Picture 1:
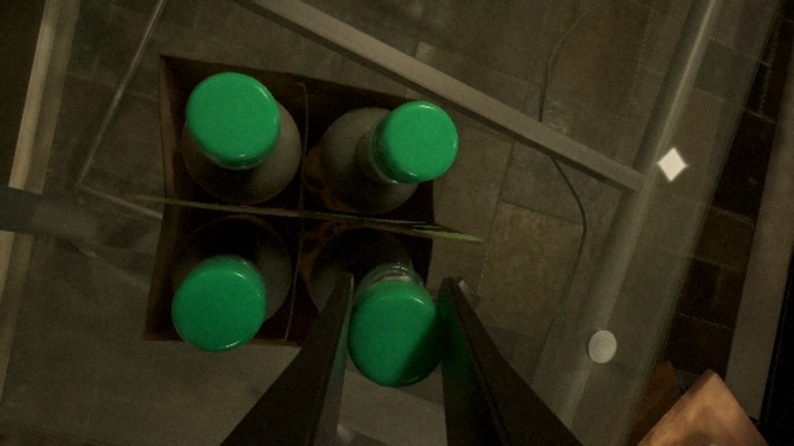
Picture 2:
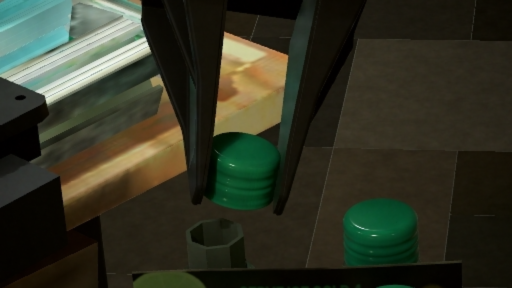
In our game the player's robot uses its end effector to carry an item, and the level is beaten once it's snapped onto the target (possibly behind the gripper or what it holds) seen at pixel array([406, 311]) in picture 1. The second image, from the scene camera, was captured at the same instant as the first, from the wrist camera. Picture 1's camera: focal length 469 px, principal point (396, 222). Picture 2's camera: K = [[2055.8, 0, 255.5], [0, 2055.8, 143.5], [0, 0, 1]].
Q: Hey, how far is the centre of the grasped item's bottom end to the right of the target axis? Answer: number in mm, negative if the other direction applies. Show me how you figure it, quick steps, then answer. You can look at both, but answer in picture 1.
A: Leading end at (394, 323), target at (406, 311)
Gap along the axis ≈ 15.8 mm
Pushed straight on, it lands at (381, 311)
Its miss has a component of 25.2 px to the left
Scale that way ≈ 3.05 px/mm
Offset = 25.2 / 3.05 = 8.3 mm
=> -8.3

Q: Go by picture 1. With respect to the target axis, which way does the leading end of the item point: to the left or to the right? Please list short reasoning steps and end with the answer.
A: Leading end at (394, 323)
10 mm back along its center line: (396, 333)
If it were straight, that would be at (405, 332)
The difference has a component of 8.7 px to the left
At about 3.68 px/mm, that's 8.7 / 3.68 = 2.4 mm
Its rear end leans asin(2.4 / 10) = 14° that way, so its leading end points to the right
=> Right

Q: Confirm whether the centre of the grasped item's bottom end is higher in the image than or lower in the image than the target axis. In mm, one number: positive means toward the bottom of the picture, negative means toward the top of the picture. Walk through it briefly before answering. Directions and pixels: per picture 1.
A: Leading end at (394, 323), target at (406, 311)
Gap along the axis ≈ 15.8 mm
Pushed straight on, it lands at (381, 311)
Its miss has a component of 1.8 px toward the top of the picture
Scale that way ≈ 3.13 px/mm
Offset = 1.8 / 3.13 = 0.6 mm
=> -0.6

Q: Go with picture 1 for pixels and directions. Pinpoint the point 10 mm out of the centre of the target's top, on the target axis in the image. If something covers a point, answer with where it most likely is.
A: (416, 318)

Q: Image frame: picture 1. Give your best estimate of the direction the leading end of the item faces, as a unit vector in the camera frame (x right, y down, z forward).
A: [-0.04, -0.04, 1.00]

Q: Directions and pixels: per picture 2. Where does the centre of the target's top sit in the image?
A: (214, 233)

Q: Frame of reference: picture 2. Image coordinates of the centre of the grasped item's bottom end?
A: (236, 191)

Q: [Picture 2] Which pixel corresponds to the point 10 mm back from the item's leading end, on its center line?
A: (241, 165)

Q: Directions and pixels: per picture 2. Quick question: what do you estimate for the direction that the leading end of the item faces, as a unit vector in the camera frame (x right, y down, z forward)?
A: [-0.17, 0.88, 0.45]

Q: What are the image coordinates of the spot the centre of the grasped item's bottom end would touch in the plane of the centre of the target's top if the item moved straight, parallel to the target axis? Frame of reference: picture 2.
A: (239, 231)
